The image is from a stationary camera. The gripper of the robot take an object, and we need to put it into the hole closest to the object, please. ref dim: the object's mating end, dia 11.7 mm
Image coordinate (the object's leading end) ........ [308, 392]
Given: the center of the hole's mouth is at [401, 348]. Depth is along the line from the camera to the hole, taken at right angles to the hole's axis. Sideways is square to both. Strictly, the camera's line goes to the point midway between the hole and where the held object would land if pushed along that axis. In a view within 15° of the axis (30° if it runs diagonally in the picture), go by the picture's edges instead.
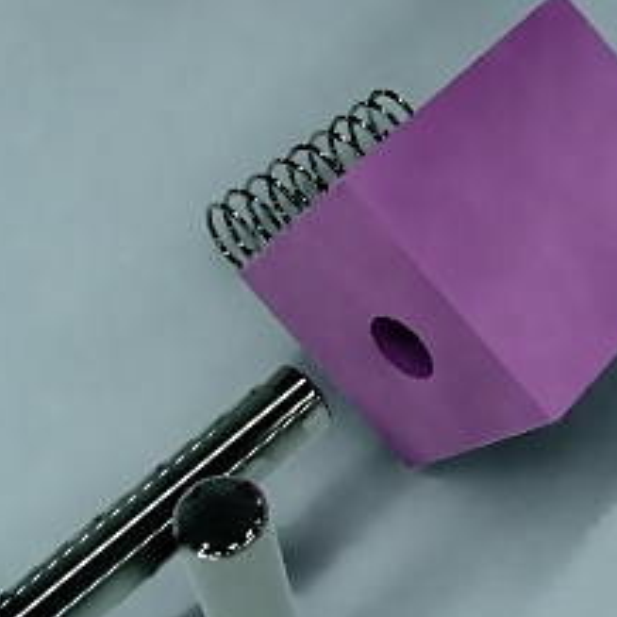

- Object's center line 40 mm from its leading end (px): [100, 566]
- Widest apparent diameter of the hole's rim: 80 px
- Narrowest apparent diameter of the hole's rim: 37 px
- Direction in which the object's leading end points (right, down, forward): [0.73, -0.58, 0.36]
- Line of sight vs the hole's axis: 62°
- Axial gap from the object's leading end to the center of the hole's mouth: 15.6 mm
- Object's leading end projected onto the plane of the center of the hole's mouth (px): [373, 329]
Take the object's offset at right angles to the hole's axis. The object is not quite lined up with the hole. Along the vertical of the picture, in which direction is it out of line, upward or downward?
Upward
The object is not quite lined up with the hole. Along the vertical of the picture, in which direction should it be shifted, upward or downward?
Downward
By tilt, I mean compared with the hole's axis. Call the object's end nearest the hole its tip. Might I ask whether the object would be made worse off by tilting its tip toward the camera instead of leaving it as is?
Yes
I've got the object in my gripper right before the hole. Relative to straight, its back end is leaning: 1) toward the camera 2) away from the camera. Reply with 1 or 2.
2
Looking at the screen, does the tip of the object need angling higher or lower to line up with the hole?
Higher
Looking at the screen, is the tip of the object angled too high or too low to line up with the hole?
Too low
